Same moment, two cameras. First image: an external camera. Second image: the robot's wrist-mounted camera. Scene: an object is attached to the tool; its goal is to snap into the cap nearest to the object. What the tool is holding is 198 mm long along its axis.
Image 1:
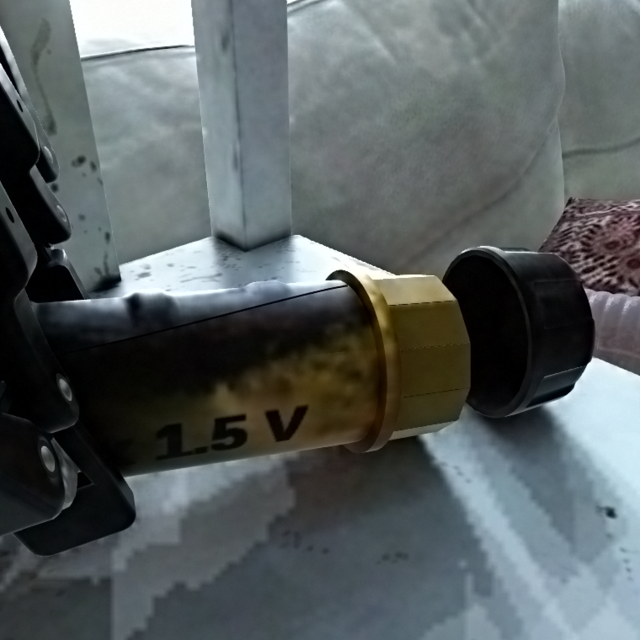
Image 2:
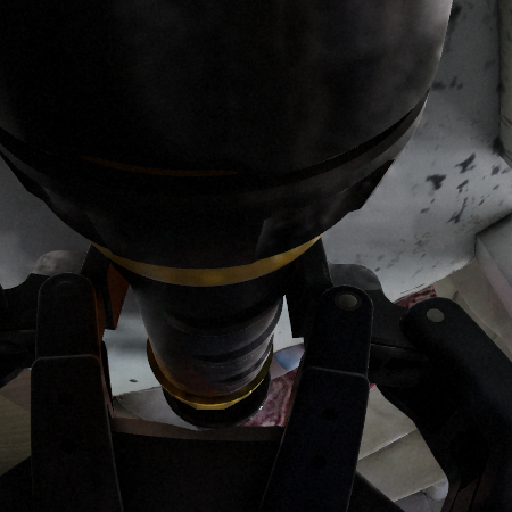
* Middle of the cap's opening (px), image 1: (478, 333)
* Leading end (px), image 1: (426, 352)
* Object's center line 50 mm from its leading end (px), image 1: (259, 372)
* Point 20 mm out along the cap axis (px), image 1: (420, 342)
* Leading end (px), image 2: (210, 362)
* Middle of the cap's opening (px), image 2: (216, 378)
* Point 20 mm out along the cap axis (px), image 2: (216, 365)
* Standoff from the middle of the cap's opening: 19 mm
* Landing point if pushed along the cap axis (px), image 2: (210, 374)
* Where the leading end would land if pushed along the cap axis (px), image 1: (481, 343)

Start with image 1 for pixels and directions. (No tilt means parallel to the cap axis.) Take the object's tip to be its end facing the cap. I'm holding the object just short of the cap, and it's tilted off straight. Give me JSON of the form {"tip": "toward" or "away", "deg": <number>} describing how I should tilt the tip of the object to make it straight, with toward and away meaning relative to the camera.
{"tip": "toward", "deg": 2}

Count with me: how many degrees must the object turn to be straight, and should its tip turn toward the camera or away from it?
2 degrees, toward the camera.

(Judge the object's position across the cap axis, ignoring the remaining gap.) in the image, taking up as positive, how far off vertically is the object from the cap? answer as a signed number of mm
-3 mm

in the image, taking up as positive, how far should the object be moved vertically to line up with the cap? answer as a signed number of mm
+3 mm

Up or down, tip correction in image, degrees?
Up 2°

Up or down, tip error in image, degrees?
Down 2°

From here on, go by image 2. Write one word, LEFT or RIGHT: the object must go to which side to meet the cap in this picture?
RIGHT

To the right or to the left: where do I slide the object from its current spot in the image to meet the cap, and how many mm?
To the right, 3 mm
